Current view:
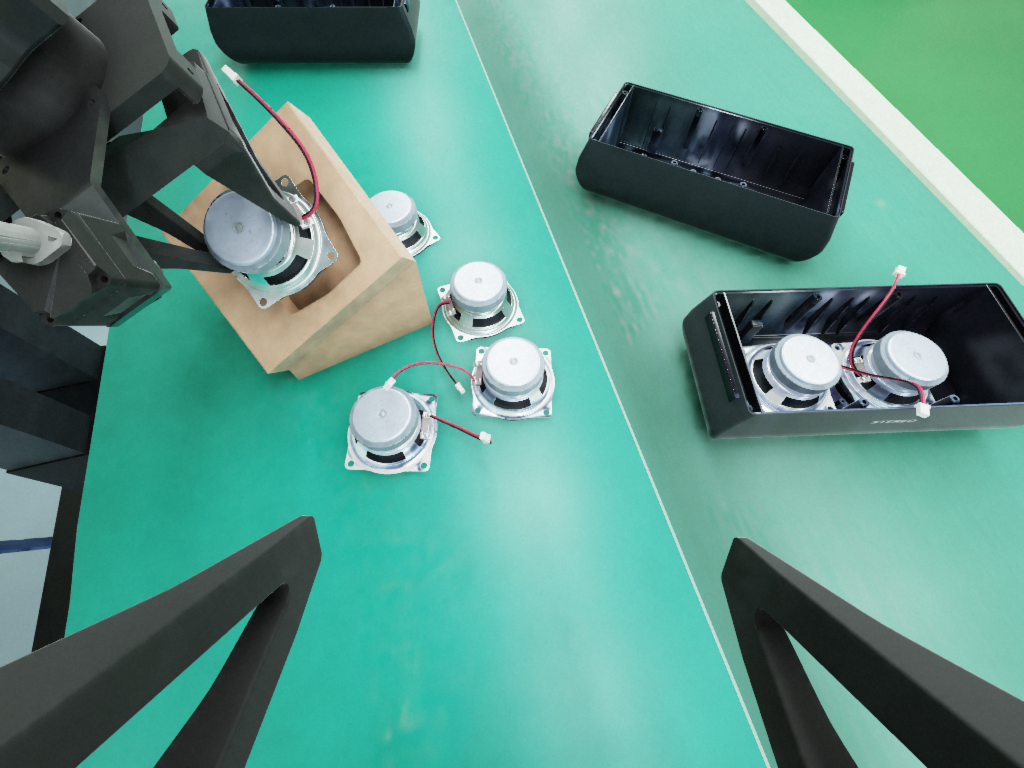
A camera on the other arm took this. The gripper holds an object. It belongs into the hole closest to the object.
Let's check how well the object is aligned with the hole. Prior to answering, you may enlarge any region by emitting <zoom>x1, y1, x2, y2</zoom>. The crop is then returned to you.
<zoom>100, 70, 400, 370</zoom>
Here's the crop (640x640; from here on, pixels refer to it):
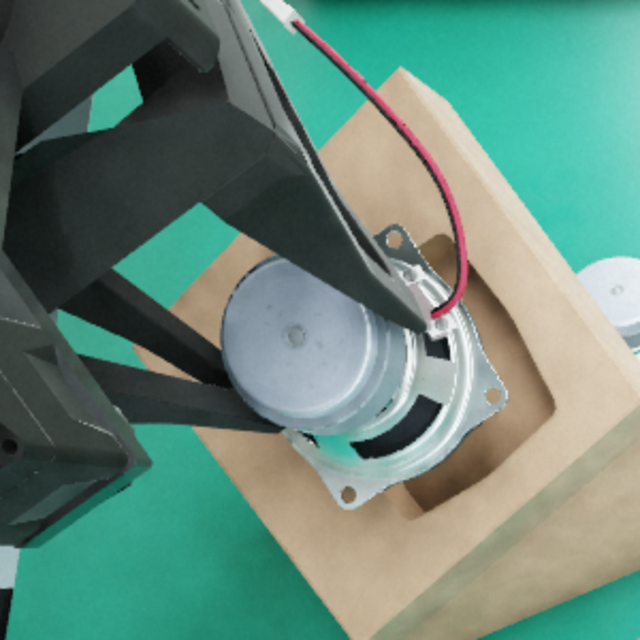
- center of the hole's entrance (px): (425, 380)
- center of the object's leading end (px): (377, 371)
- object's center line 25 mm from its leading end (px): (322, 347)
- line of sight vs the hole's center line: 35°
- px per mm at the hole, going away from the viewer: 2.9
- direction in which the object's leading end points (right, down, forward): [0.07, -0.06, 1.00]
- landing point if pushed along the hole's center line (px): (415, 380)

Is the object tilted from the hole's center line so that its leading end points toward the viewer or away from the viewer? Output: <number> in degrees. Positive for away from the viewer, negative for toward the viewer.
4

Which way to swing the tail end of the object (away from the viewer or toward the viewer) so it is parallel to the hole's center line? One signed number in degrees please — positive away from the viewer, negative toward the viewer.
4

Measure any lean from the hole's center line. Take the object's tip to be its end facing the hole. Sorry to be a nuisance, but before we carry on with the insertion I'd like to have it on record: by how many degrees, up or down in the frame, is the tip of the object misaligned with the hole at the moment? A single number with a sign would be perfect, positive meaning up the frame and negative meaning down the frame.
-6°

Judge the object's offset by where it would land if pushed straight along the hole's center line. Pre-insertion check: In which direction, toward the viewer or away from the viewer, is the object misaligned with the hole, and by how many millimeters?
Away from the viewer, 3 mm

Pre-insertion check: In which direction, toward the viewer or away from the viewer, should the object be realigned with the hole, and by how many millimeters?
Toward the viewer, 3 mm
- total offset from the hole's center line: 4 mm
